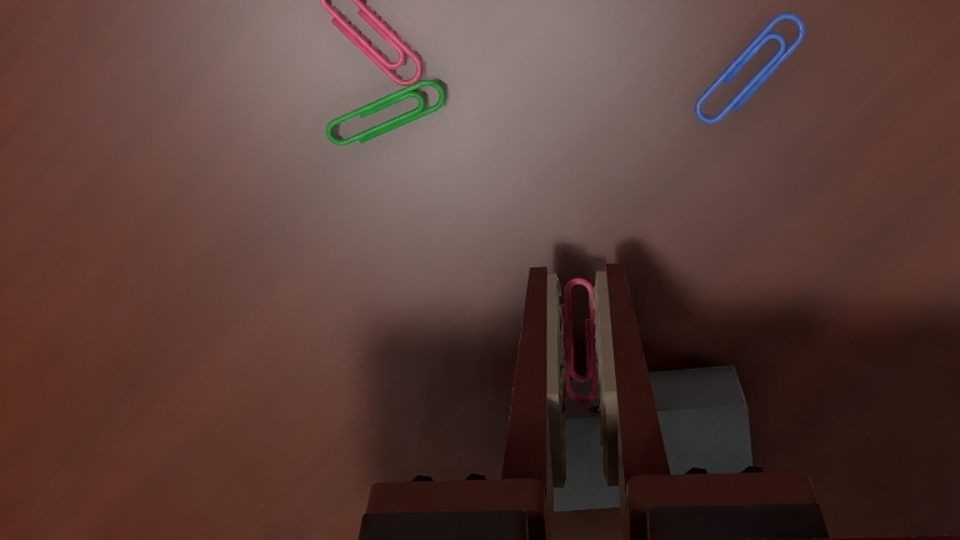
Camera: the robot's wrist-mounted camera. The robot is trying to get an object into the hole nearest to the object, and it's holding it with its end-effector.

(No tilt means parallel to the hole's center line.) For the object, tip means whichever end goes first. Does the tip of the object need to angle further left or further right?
Further right
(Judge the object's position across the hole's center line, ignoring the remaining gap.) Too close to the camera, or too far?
Too far.
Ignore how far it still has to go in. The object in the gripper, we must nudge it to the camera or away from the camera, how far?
To the camera, 2.0 mm.
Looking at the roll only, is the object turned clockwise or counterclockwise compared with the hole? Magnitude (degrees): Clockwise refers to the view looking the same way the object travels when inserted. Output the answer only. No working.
15° clockwise
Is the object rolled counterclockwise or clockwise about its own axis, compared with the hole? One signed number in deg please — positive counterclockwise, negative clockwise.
-15
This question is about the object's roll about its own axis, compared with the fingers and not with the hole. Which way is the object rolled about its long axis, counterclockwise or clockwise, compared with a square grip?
Clockwise
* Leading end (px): [582, 402]
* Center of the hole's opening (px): [612, 407]
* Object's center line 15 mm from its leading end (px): [579, 337]
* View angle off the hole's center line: 67°
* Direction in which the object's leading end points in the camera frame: [0.07, 0.96, 0.29]
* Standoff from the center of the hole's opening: 1.1 mm
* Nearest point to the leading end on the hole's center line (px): [612, 403]
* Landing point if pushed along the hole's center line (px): [582, 407]
